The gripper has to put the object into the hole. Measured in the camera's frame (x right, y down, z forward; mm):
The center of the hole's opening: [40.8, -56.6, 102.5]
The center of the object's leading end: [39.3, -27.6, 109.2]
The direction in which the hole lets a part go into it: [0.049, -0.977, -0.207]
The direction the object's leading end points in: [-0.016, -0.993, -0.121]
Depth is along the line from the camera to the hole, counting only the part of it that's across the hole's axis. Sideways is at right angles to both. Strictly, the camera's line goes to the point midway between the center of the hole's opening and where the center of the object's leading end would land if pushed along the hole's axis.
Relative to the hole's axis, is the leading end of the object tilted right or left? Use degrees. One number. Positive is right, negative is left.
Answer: -5
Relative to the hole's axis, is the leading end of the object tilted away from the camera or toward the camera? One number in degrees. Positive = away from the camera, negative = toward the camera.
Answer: 4
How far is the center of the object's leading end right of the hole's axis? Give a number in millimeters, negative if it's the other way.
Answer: -0.2
